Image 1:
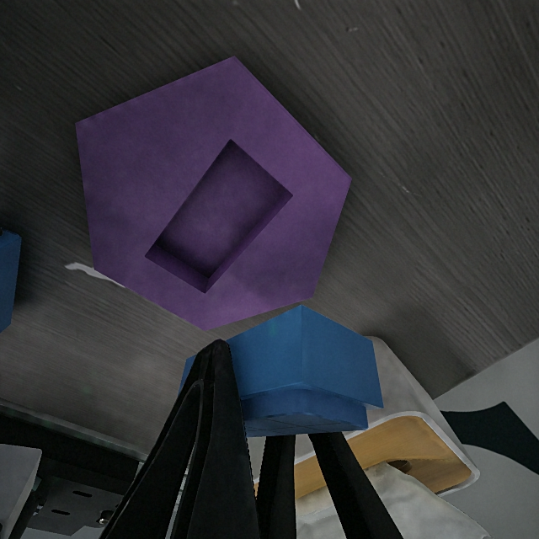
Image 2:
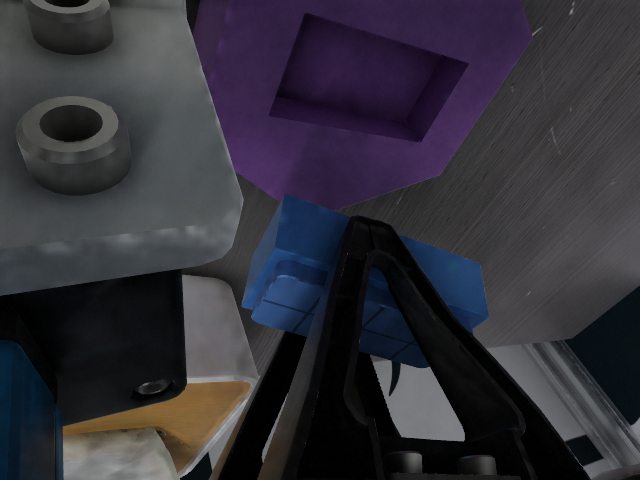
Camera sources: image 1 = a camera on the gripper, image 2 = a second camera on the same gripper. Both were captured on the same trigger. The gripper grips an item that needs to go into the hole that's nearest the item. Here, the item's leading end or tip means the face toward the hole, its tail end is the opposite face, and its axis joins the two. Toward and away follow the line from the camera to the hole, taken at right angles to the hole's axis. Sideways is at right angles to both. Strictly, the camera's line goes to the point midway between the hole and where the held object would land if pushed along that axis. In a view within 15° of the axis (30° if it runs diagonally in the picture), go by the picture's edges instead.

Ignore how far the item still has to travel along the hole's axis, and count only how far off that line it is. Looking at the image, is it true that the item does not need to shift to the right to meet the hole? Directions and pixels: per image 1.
Yes
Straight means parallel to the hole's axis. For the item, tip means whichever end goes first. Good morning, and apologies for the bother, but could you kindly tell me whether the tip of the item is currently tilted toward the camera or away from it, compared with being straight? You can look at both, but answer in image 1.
Toward
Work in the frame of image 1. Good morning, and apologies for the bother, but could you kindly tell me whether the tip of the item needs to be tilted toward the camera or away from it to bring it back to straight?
Away
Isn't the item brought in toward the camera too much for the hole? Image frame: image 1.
No
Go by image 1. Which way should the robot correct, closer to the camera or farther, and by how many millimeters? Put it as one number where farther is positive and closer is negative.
-27 mm
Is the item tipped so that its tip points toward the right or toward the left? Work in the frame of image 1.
Its tip points toward the right.
